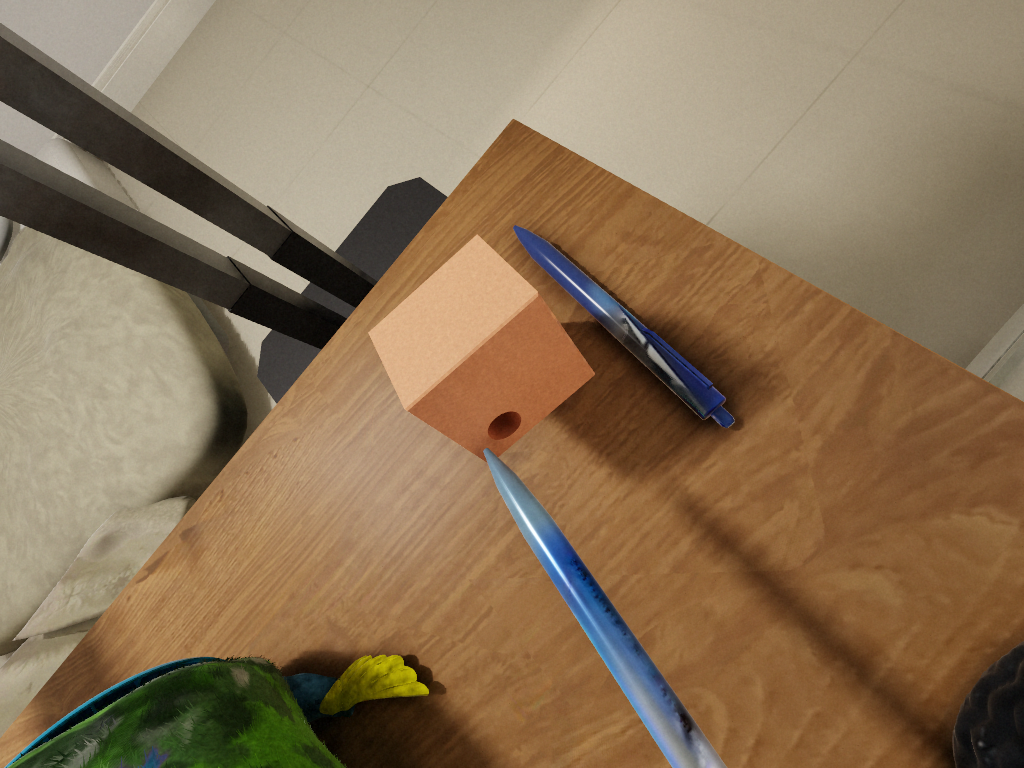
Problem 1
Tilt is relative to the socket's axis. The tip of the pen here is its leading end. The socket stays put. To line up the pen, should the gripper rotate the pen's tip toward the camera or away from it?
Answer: Rotate the tip 8.4° away from the camera.
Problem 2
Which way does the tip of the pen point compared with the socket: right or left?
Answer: Left
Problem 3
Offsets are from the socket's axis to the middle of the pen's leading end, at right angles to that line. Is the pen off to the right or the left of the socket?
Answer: It's off to the left.
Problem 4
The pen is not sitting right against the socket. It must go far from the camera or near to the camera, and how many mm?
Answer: Near to the camera, by 2 mm.
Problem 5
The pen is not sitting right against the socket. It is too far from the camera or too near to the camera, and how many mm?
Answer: Too far from the camera, by 2 mm.
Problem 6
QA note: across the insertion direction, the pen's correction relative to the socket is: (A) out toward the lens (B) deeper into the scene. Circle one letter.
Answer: A
